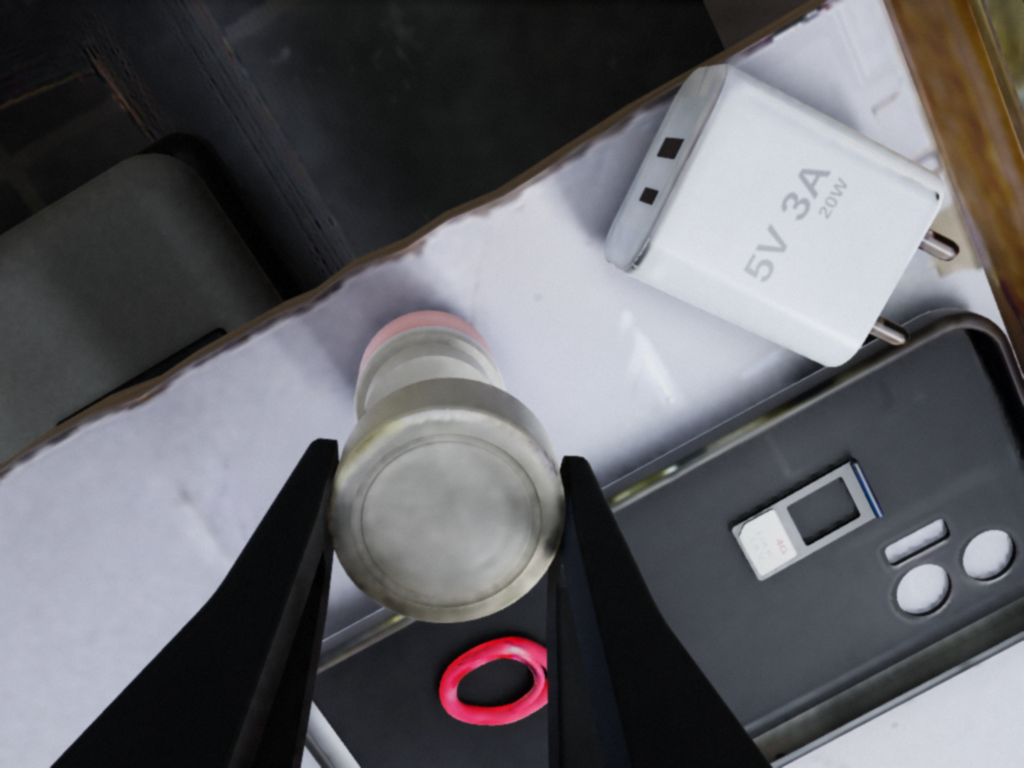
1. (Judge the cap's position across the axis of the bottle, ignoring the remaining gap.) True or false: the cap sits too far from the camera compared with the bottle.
False

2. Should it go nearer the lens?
No

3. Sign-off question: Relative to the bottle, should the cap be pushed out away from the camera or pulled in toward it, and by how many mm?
Out away from the camera, 1 mm

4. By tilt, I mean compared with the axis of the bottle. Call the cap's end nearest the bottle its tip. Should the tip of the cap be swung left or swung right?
It should be swung left.

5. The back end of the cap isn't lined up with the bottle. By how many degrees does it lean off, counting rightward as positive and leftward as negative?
-4°

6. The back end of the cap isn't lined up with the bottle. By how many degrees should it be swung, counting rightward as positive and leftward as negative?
+4°

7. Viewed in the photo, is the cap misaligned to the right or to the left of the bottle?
Right

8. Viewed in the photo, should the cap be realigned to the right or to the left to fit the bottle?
Left

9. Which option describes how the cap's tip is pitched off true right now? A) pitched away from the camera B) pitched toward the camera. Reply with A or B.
B

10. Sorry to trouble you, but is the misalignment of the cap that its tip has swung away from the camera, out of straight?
No
